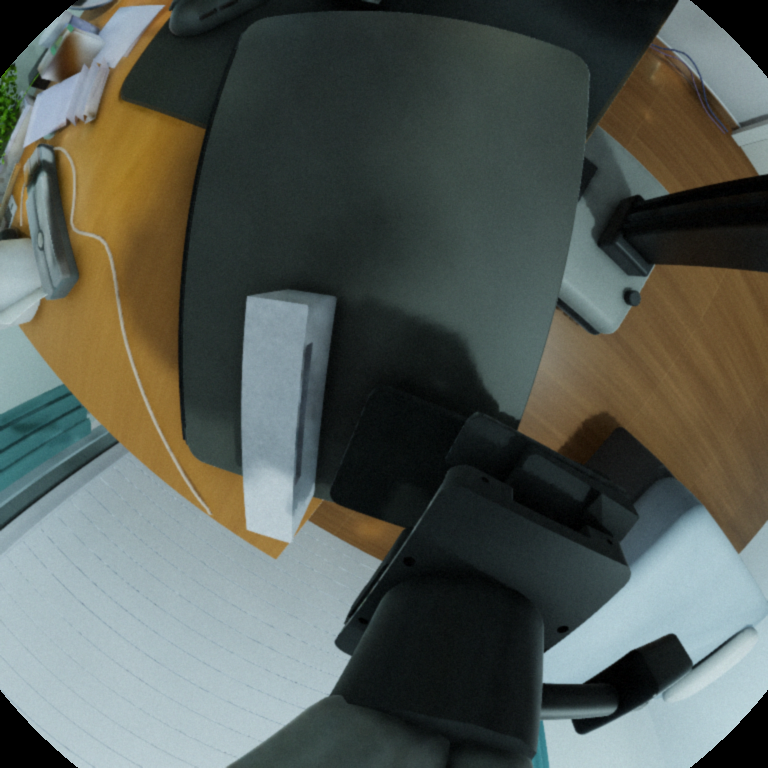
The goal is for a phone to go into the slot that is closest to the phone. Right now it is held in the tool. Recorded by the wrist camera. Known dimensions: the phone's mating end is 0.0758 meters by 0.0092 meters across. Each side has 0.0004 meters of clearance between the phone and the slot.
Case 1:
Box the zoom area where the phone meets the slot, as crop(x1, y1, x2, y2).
crop(230, 320, 510, 600)
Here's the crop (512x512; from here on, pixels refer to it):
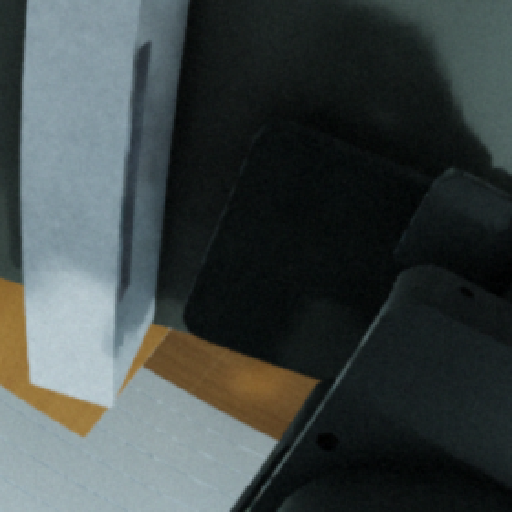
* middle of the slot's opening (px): (131, 181)
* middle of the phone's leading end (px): (216, 228)
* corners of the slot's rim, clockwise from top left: (139, 47), (151, 39), (129, 285), (118, 304)
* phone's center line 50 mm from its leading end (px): (374, 288)
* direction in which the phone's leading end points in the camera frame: [-0.92, -0.38, -0.07]
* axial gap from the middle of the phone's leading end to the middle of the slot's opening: 23 mm
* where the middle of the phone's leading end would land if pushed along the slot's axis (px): (138, 210)
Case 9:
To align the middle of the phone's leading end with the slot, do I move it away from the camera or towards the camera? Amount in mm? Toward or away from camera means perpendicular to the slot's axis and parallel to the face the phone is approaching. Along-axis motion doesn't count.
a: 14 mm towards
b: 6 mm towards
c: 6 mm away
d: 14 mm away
a
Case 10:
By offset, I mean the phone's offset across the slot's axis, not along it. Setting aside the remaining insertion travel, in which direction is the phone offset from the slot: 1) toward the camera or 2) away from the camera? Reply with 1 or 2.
2
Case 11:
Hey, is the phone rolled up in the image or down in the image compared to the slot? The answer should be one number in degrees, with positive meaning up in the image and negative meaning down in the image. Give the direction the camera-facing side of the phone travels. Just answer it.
0
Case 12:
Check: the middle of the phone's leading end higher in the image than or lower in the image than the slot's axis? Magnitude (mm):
lower, 8 mm
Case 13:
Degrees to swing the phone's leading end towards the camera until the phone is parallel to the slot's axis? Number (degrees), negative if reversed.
-8
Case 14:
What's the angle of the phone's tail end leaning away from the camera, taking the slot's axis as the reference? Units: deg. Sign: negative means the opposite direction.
8
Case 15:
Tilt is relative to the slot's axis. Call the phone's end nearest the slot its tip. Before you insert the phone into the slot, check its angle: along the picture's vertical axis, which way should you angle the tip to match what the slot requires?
Down
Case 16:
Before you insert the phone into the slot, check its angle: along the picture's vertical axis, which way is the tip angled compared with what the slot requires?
Up
